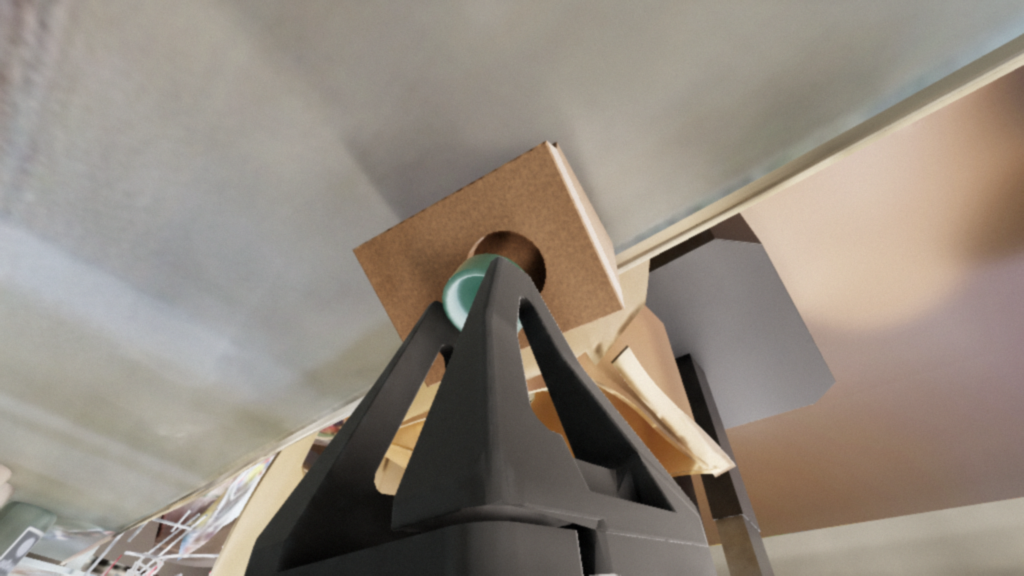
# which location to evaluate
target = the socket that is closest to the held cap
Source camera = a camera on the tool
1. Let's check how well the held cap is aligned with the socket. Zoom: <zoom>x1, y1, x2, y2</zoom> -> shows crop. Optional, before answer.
<zoom>380, 170, 590, 380</zoom>
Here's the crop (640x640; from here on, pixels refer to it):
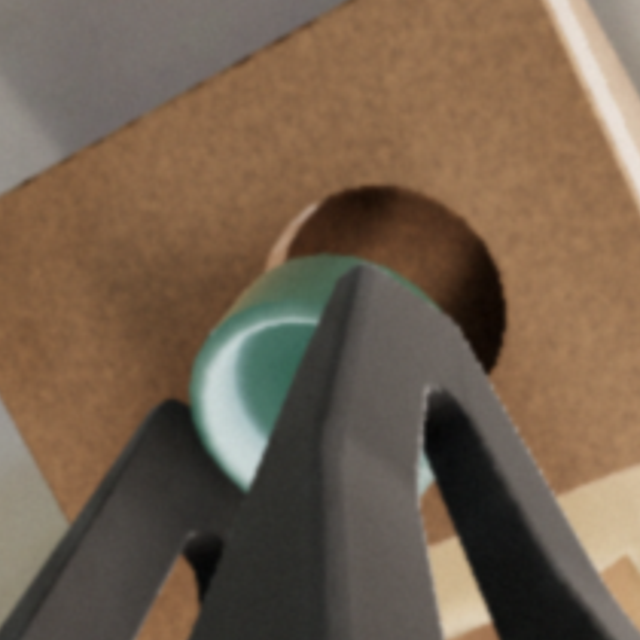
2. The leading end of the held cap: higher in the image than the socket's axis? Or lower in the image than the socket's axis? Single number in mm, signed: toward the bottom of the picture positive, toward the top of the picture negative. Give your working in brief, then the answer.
Leading end at (343, 368), socket at (380, 312)
Gap along the axis ≈ 8.9 mm
Pushed straight in, it lands at (363, 349)
Its miss has a component of 38.6 px toward the bottom of the picture
Scale that way ≈ 8.23 px/mm
Offset = 38.6 / 8.23 = 4.7 mm
Answer: 4.7
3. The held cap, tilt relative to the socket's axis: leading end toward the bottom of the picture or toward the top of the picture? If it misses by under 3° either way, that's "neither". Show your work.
Leading end at (343, 368)
10 mm back along its center line: (317, 414)
If it were straight, that would be at (319, 391)
The difference has a component of 24.0 px toward the bottom of the picture
At about 9.16 px/mm, that's 24.0 / 9.16 = 2.6 mm
Its rear end leans asin(2.6 / 10) = 15° that way, so its leading end points toward the top of the picture
Answer: Up
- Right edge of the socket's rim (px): (506, 317)
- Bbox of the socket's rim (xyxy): [261, 185, 506, 433]
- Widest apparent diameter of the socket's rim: 253 px
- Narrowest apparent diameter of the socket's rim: 239 px
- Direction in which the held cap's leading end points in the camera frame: [0.24, -0.48, 0.84]
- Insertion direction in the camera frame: [0.21, -0.24, 0.95]
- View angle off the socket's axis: 18°
